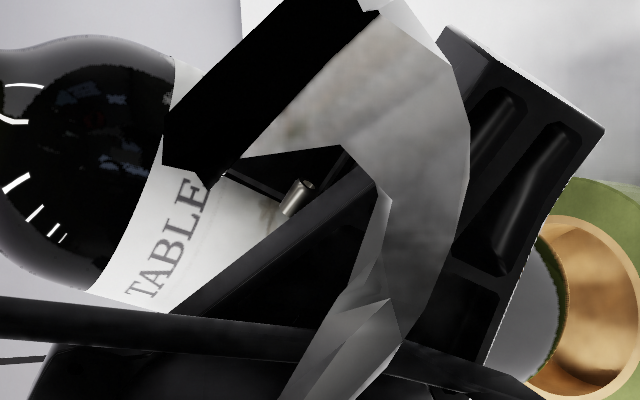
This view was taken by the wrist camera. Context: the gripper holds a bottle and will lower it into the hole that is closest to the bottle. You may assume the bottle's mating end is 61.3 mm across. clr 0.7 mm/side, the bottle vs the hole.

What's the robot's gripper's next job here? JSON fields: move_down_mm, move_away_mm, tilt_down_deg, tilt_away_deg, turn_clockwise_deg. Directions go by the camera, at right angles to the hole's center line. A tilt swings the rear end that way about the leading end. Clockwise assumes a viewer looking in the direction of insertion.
{"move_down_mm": 1.0, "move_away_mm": -2.8, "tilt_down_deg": 17, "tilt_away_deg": -2, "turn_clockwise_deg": 0}
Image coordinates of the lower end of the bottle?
(502, 308)
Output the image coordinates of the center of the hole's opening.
(554, 308)
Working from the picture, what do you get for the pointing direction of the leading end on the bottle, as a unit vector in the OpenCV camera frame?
[0.83, 0.33, 0.45]
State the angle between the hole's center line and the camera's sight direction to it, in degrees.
35 degrees
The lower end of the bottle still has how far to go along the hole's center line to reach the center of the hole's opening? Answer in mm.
25.5 mm
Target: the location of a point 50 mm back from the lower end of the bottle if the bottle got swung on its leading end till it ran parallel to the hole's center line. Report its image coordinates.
(395, 316)
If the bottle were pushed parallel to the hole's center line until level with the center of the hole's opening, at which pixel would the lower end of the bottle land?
(547, 305)
